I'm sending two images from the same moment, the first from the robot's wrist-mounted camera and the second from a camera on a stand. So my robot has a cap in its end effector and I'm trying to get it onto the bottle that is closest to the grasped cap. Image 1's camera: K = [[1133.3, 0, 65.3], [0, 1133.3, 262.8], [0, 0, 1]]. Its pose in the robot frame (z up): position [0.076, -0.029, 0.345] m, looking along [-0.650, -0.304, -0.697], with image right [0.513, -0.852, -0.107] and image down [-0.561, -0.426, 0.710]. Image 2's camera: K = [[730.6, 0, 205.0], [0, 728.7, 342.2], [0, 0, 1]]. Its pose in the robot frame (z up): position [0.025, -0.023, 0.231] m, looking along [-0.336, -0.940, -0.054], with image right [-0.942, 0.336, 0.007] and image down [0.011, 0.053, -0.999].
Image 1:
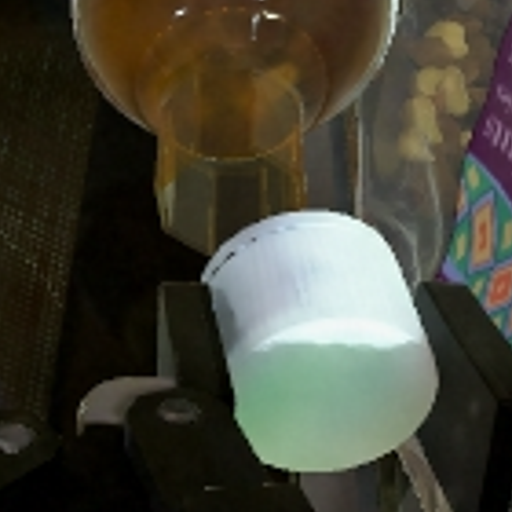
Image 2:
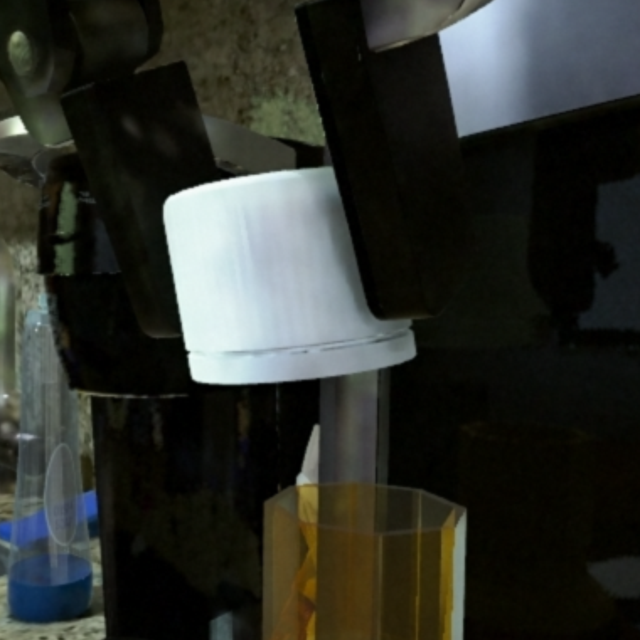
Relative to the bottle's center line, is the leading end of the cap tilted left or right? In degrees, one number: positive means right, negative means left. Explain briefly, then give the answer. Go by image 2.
Leading end at (302, 365)
20 mm back along its center line: (286, 220)
If it were straight, that would be at (304, 220)
The difference has a component of 17.8 px left
At about 7.36 px/mm, that's 17.8 / 7.36 = 2.4 mm
Its tail end leans asin(2.4 / 20) = 7° that way, so its leading end points right
So: 7
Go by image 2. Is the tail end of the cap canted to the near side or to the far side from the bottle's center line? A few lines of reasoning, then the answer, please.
Leading end at (302, 365)
20 mm back along its center line: (286, 220)
If it were straight, that would be at (304, 220)
The difference has a component of 1.0 px to the near side
At about 0.91 px/mm, that's 1.0 / 0.91 = 1.1 mm
Its tail end leans asin(1.1 / 20) = 3° that way, so its leading end points to the far side
So: near side
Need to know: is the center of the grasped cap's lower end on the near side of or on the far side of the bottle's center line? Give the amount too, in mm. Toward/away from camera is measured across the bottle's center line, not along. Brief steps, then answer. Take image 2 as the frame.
Image 2: leading end at (302, 365), bottle at (364, 504)
Image 1: leading end at (296, 290), bottle at (231, 204)
Let g be the gap along the axis, d the offset away from image 2's camera, and s the offset to the right in image 2
s ≈ -8.5 mm
In image 2 it looks 18.4 mm out along the axis: 0.96 g + 0.26 d + 0.01 s = 18.4
In image 1 it looks 13.1 mm out along the axis: 0.67 g + 0.68 d + 0.3 s = 13.1
Solving: g = 17.8 mm, d = 5.5 mm
So: far side, 5.5 mm
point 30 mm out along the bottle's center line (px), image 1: (230, 342)
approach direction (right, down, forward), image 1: [0.11, -0.71, 0.70]
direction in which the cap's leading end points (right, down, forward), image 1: [0.03, -0.64, 0.77]
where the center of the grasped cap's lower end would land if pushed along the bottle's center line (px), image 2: (300, 490)
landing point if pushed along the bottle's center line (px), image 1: (293, 211)
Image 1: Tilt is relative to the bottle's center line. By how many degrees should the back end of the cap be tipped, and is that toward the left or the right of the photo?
5°, toward the left.
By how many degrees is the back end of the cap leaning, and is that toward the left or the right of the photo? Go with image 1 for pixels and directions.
5°, toward the right.
